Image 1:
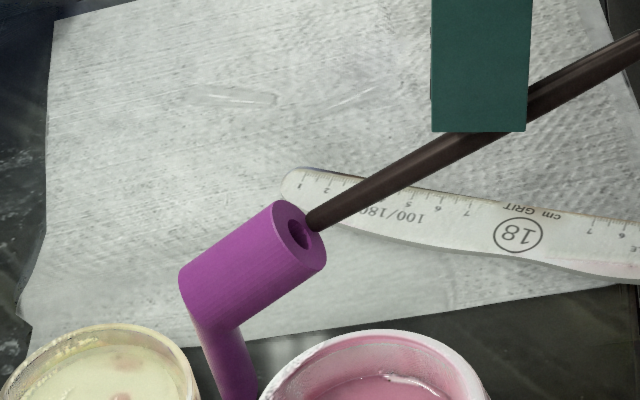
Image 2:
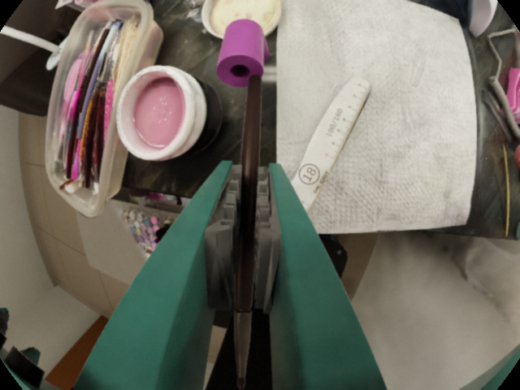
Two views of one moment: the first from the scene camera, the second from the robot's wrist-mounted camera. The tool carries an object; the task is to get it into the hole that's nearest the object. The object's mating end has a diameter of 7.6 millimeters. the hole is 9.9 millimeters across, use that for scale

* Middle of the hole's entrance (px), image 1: (299, 234)
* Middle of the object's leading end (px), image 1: (309, 224)
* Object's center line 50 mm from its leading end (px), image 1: (457, 143)
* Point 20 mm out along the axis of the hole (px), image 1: (354, 196)
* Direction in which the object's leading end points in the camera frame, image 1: [-0.81, 0.45, 0.39]
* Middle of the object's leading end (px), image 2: (255, 77)
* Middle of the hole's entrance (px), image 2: (239, 72)
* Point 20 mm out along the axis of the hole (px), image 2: (236, 102)
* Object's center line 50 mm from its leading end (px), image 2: (249, 171)
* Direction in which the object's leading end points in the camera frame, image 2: [0.05, -0.99, 0.15]
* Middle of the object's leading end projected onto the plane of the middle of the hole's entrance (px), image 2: (255, 76)
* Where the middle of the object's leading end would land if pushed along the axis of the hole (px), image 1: (308, 224)
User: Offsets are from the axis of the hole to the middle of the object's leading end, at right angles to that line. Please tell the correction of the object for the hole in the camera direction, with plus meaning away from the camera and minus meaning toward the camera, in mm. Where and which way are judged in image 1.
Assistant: -8.5 mm
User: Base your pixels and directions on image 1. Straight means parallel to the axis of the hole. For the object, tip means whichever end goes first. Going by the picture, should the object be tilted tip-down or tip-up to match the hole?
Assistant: tip-down
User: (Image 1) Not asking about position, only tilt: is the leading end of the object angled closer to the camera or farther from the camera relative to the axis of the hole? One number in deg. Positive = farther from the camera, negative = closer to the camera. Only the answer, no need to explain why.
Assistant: -1
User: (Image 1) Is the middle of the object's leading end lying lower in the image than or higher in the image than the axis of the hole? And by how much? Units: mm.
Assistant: Higher, 0.8 mm
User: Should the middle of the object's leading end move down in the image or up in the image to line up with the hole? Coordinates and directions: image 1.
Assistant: Down
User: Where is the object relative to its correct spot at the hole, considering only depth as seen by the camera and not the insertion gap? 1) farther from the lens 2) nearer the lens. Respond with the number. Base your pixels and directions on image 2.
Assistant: 1
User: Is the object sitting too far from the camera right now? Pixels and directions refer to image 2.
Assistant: Yes
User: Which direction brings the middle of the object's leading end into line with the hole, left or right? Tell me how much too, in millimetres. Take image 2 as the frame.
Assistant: Left, 8.0 mm
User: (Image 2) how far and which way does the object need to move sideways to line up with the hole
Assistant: 8.0 mm left
